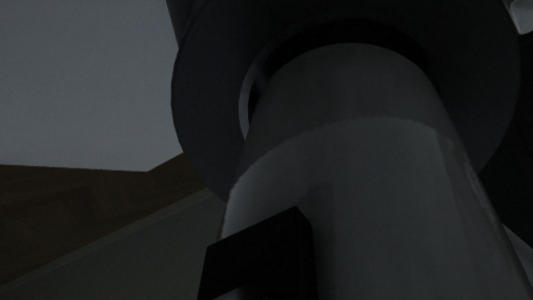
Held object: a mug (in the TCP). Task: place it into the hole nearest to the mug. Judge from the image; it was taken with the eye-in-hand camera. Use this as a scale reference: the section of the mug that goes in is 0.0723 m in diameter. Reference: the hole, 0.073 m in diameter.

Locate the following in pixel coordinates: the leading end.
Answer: (345, 127)
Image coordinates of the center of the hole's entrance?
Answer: (343, 111)
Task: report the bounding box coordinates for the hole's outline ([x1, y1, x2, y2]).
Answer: [248, 19, 440, 186]
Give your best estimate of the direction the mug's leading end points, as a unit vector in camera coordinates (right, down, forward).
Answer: [0.08, -0.61, 0.79]
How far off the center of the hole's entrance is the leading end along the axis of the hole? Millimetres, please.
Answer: 5.1 mm
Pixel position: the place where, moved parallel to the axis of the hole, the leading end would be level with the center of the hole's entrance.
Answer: (344, 120)
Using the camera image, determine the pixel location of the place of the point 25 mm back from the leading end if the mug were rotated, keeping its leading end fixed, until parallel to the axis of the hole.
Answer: (355, 166)
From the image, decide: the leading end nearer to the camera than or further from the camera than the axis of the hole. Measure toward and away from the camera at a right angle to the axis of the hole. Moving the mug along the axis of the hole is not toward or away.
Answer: further
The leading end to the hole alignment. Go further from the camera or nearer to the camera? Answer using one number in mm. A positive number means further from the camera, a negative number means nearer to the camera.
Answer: -3.9
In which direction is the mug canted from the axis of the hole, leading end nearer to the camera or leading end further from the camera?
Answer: nearer
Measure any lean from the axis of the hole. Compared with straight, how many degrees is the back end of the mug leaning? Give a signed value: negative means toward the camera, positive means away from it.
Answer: +2°
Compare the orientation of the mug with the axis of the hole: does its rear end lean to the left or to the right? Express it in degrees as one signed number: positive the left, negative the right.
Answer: 5
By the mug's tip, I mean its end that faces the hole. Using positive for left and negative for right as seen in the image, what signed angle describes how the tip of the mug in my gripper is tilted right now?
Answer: -5°
